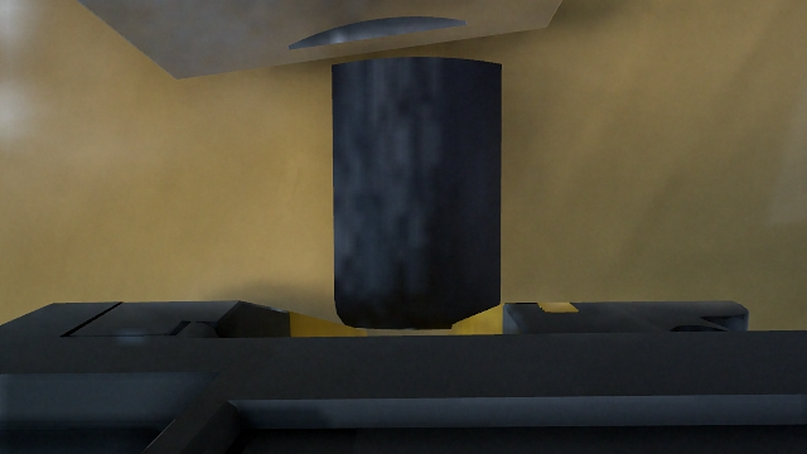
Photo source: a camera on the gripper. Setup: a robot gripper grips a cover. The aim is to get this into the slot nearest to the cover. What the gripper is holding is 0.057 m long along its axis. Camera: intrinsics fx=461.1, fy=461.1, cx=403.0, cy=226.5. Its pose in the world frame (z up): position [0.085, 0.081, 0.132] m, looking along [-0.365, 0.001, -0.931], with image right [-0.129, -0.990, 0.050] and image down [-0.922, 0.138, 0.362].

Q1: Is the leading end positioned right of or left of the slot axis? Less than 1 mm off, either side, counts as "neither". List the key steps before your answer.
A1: Leading end at (416, 61), slot at (376, 28)
Gap along the axis ≈ 5.6 mm
Pushed straight in, it lands at (413, 36)
Its miss has a component of 35.4 px right
Scale that way ≈ 4.87 px/mm
Offset = 35.4 / 4.87 = 7.3 mm
So: Right

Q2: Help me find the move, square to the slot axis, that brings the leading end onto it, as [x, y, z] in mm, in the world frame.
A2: [2.2, 7.5, 4.5]

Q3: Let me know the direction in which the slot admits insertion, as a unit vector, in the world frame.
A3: [0.90, 0.00, -0.44]

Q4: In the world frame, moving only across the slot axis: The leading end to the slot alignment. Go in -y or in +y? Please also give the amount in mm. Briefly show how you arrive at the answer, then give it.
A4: Move right ≈ -7.3 mm, along [0.02, -1.00, 0.04]
Move away from the camera ≈ -5.4 mm, along [-0.44, -0.04, -0.90]
y: -7.3 × -1.0 + -5.4 × -0.04 = 7.5 mm
So: 7.5 mm +y

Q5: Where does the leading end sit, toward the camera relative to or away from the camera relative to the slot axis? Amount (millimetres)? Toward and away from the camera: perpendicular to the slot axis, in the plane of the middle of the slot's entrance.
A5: 5.4 mm away

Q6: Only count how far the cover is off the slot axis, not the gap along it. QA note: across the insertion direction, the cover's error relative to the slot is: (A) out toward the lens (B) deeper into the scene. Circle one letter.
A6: B

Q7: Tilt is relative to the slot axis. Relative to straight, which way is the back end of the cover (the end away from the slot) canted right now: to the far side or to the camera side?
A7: Far side

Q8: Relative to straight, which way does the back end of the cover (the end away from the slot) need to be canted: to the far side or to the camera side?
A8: Camera side

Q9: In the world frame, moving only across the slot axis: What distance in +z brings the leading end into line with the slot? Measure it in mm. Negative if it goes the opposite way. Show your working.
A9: Move right ≈ -7.3 mm, along [0.02, -1.00, 0.04]
Move away from the camera ≈ -5.4 mm, along [-0.44, -0.04, -0.90]
z: -7.3 × 0.04 + -5.4 × -0.9 = 4.6 mm
So: +4.6

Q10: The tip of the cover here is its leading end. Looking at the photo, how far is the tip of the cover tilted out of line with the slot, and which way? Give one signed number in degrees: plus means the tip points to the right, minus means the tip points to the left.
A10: 8°

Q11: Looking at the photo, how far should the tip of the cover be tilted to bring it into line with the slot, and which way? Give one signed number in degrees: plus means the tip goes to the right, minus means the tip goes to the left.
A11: -8°

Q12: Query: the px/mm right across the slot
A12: 5.0

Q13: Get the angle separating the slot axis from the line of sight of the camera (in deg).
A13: 62

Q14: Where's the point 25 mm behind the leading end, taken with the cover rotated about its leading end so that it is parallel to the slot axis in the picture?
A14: (433, 177)
